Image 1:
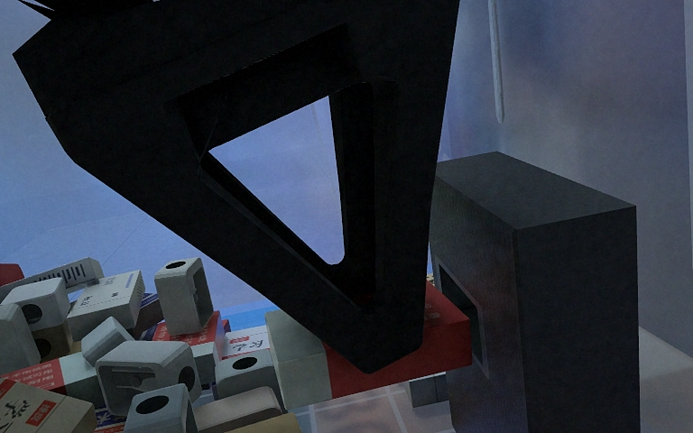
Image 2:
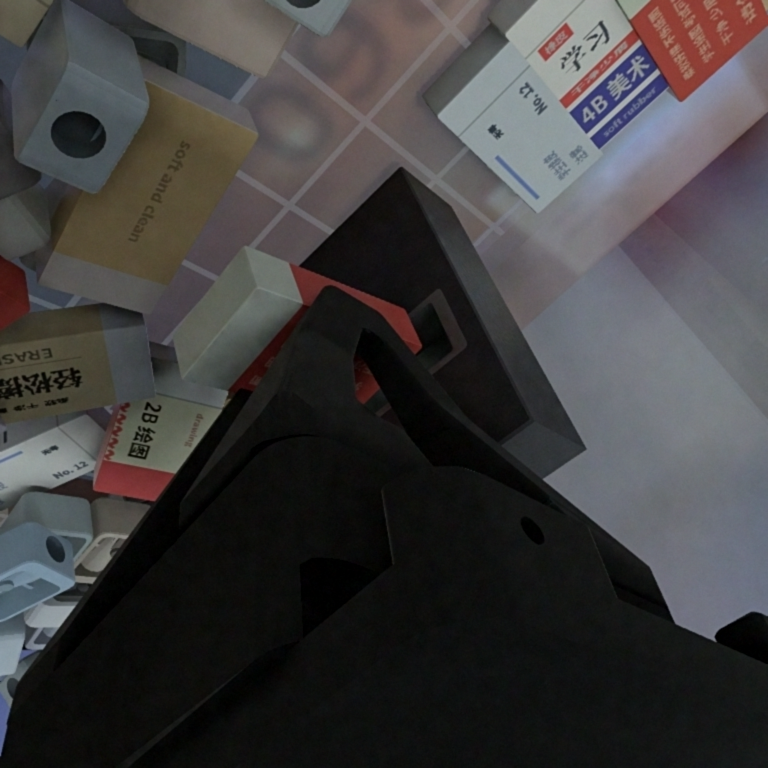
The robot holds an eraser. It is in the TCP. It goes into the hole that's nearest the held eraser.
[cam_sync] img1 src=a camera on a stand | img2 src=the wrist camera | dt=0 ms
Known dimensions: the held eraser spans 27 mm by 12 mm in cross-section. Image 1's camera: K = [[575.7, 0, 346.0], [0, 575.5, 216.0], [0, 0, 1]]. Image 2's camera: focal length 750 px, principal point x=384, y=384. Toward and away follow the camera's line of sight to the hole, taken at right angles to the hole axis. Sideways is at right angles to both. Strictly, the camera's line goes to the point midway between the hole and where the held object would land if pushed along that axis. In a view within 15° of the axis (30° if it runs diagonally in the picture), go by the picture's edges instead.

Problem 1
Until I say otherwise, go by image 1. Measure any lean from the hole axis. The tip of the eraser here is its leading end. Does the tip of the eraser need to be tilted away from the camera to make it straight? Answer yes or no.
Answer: no
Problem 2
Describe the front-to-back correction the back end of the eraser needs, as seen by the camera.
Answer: Leaning away from the camera
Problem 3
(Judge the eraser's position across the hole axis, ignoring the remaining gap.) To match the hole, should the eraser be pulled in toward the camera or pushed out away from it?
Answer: Pushed out
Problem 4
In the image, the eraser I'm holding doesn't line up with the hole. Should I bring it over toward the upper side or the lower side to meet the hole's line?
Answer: upper
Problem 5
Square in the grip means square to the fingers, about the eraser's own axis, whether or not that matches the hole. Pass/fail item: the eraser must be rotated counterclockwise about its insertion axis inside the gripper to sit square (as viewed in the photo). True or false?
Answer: True
